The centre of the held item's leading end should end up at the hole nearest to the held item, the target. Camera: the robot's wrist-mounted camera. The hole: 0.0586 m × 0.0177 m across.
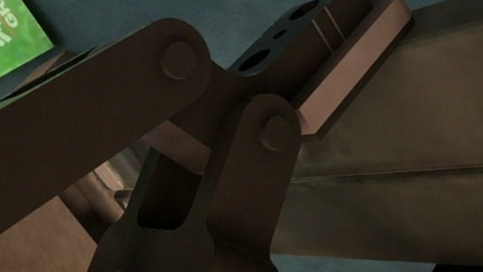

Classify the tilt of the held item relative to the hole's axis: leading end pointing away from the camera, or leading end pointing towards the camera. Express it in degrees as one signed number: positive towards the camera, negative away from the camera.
-2
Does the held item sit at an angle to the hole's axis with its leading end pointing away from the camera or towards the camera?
away
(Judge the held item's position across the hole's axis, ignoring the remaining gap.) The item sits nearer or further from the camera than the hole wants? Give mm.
Nearer, 1.2 mm.
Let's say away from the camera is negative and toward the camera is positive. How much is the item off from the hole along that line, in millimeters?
+1.2 mm
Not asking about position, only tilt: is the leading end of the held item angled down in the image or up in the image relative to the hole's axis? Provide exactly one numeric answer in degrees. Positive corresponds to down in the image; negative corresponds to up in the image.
0
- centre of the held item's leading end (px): (120, 181)
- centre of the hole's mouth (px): (83, 195)
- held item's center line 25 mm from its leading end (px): (157, 177)
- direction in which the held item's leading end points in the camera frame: [-0.60, 0.13, 0.79]
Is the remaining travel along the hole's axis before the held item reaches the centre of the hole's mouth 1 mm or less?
no
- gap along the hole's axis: 30.4 mm
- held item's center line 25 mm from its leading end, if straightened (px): (159, 177)
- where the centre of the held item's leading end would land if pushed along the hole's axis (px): (80, 185)
